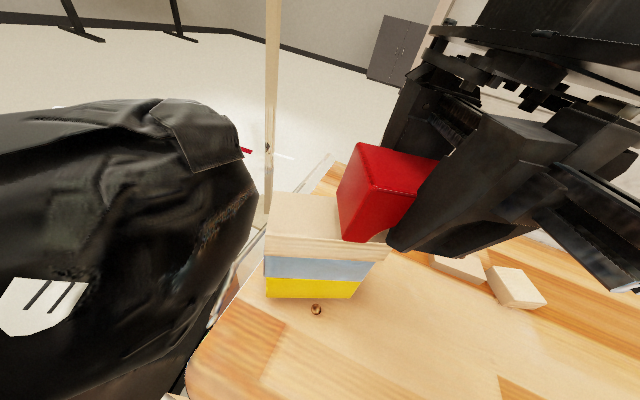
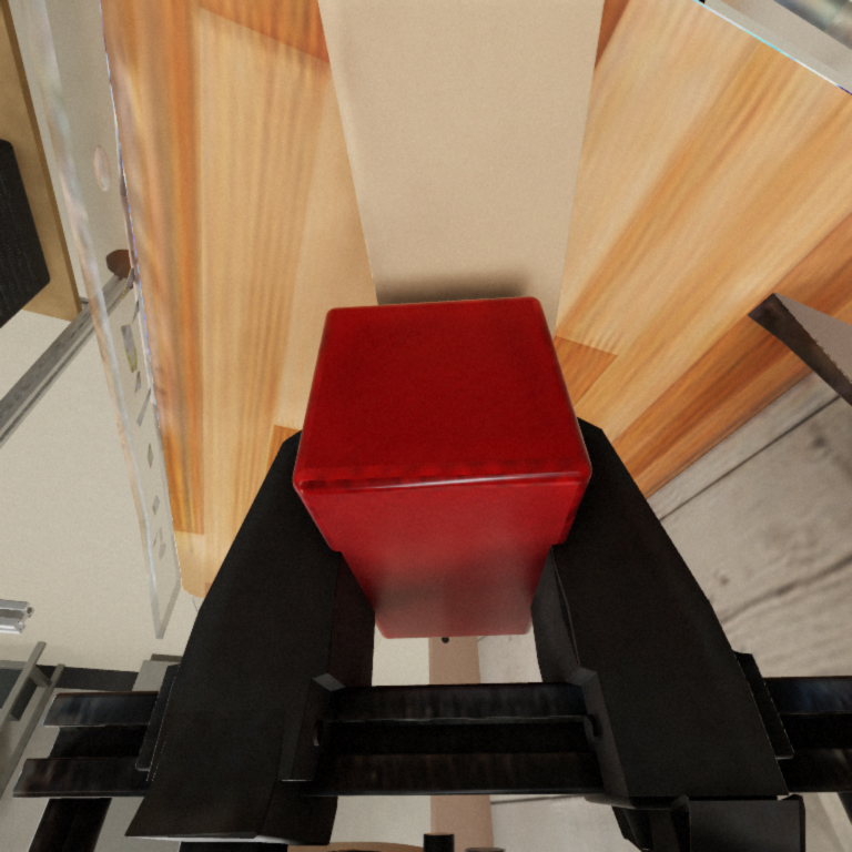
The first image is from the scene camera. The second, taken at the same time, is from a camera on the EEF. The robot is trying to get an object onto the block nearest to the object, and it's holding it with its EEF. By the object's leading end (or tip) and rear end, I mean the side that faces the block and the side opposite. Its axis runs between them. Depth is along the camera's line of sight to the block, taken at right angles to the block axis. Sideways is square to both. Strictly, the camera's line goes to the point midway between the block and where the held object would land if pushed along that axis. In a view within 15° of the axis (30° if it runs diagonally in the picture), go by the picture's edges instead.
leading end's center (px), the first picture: x=397, y=223
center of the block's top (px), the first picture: x=331, y=215
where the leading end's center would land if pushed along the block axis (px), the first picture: x=392, y=230

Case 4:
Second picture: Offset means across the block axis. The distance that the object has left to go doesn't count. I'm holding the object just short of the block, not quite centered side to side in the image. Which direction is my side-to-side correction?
Rightward.

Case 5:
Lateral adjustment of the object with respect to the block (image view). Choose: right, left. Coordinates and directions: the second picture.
Right
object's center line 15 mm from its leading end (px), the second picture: x=445, y=501
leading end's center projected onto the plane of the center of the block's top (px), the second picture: x=441, y=412

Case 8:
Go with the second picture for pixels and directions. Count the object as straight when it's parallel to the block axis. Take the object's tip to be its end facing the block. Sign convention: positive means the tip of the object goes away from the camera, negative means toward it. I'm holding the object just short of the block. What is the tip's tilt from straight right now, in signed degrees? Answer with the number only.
-3

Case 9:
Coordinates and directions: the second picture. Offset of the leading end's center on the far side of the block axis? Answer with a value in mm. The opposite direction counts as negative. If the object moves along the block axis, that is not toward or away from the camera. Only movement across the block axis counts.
+31.0

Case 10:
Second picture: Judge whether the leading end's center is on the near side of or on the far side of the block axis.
far side
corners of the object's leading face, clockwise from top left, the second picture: x=324, y=303, x=540, y=288, x=510, y=506, x=387, y=511
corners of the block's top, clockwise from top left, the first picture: x=272, y=189, x=379, y=201, x=396, y=244, x=264, y=234

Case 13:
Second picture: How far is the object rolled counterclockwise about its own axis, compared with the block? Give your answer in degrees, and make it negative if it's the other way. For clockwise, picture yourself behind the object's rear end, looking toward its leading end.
-1

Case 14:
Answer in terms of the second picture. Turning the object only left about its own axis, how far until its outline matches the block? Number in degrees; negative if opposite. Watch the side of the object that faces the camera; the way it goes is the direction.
+1
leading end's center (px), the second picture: x=442, y=431

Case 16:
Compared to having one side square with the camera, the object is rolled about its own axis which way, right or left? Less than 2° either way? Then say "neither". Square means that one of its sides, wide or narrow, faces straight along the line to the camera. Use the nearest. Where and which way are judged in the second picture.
neither
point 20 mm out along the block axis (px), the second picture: x=479, y=348
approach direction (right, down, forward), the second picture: [-0.01, -0.74, 0.67]
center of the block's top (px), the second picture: x=467, y=263
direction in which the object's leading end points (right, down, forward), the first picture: [-0.25, 0.71, 0.66]
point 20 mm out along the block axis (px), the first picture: x=341, y=184
